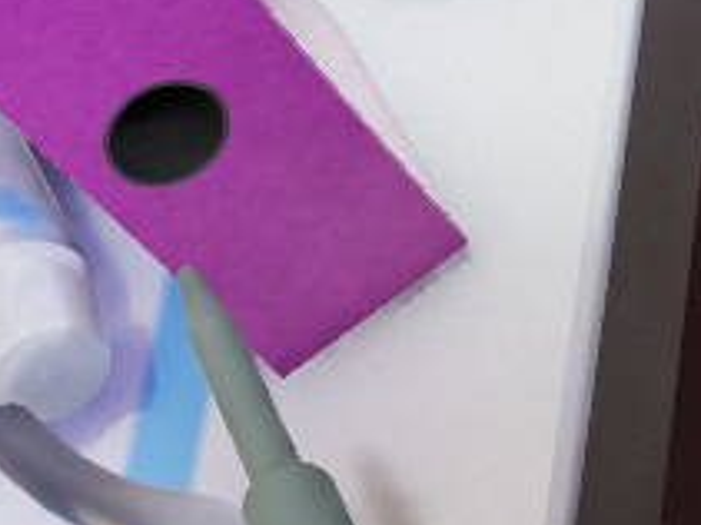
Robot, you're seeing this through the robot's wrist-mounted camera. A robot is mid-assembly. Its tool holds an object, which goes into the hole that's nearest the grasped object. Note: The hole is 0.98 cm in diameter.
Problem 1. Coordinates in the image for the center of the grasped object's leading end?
[185, 270]
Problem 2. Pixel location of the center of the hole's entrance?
[167, 134]
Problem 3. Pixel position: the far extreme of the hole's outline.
[186, 174]
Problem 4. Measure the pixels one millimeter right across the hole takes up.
12.2
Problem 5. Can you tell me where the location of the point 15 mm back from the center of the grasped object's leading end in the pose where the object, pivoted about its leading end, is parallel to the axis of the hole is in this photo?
[246, 394]
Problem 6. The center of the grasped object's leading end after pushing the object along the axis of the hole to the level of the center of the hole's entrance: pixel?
[139, 177]
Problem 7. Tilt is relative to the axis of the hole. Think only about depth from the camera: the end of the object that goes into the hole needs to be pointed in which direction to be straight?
Toward the camera
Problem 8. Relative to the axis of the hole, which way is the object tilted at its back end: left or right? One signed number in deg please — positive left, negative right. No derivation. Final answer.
1
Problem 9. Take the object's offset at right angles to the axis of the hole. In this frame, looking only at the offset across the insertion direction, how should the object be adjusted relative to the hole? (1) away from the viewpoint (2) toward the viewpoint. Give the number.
2
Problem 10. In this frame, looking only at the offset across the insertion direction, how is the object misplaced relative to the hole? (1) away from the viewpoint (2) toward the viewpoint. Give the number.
1
